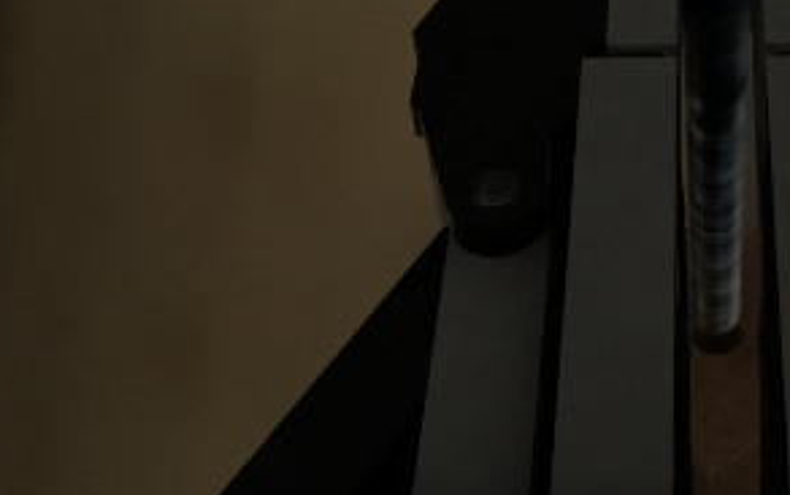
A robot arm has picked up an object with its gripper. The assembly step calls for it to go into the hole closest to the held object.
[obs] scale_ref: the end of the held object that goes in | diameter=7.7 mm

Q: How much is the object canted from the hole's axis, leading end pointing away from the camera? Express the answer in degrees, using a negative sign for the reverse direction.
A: 21
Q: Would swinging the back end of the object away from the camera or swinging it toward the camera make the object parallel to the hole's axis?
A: Away
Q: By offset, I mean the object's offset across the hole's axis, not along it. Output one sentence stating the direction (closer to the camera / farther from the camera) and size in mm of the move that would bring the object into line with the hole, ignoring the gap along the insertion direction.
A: Move it 7.6 mm farther from the camera.
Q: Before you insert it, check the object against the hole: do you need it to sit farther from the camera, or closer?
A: Farther
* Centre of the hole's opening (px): (717, 334)
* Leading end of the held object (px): (715, 313)
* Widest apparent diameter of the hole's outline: 52 px
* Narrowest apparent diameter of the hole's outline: 40 px
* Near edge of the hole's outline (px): (717, 355)
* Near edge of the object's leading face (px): (715, 337)
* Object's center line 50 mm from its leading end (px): (715, 171)
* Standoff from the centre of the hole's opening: 13.4 mm
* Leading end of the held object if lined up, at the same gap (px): (717, 277)
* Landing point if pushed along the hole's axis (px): (715, 370)
